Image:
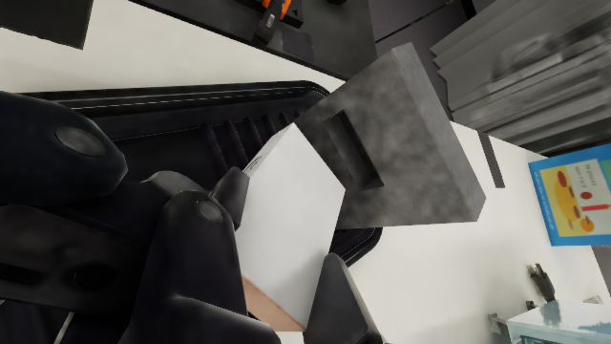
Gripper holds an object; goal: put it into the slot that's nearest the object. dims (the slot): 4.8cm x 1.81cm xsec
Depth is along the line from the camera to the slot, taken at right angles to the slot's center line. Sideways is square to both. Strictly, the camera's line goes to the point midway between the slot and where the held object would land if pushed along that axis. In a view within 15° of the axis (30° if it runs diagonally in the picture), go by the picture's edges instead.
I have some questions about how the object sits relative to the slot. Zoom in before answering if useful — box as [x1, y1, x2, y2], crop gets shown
[80, 4, 420, 344]
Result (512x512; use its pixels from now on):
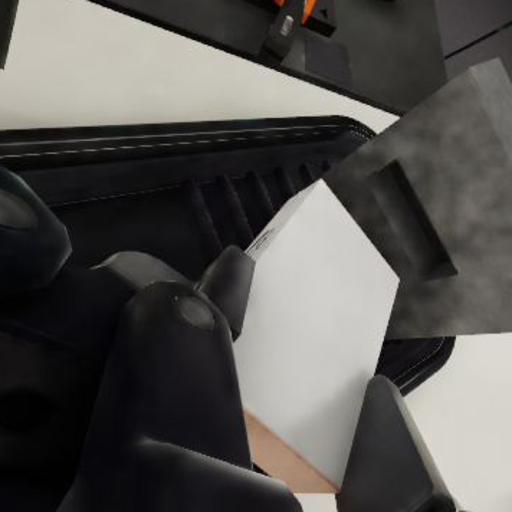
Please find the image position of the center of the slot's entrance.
(410,224)
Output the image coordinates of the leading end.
(345,240)
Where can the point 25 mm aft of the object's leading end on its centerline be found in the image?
(322,286)
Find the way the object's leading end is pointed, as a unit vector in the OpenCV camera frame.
[0.30, -0.58, 0.76]
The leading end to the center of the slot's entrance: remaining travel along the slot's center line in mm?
24.7 mm
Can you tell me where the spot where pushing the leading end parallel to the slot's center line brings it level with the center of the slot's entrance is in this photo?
(385,213)
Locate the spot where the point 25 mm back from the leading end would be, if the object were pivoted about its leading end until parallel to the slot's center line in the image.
(294,275)
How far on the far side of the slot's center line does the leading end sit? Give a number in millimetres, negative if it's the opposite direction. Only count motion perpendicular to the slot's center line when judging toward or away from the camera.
6.8
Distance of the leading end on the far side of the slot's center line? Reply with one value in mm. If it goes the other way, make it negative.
6.8
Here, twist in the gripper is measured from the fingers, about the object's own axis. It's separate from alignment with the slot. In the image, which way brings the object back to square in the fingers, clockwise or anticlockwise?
anticlockwise
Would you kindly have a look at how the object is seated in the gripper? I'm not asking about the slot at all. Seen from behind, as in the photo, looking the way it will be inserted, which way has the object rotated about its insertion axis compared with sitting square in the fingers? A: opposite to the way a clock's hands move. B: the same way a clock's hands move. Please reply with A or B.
B
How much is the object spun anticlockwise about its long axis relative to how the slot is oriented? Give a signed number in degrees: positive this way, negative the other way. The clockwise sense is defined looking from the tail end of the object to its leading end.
-2
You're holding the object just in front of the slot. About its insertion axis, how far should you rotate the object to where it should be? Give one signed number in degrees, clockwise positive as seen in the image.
-2°
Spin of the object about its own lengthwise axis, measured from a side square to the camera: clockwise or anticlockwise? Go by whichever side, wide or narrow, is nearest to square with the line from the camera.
Clockwise
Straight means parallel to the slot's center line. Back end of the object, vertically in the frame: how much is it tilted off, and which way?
18°, down
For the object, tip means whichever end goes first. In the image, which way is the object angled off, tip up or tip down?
Tip up
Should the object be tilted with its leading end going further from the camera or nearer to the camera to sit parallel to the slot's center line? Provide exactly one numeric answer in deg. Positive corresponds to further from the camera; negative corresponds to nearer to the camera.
-15
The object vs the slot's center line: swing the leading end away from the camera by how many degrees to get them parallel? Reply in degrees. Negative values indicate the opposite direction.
-15
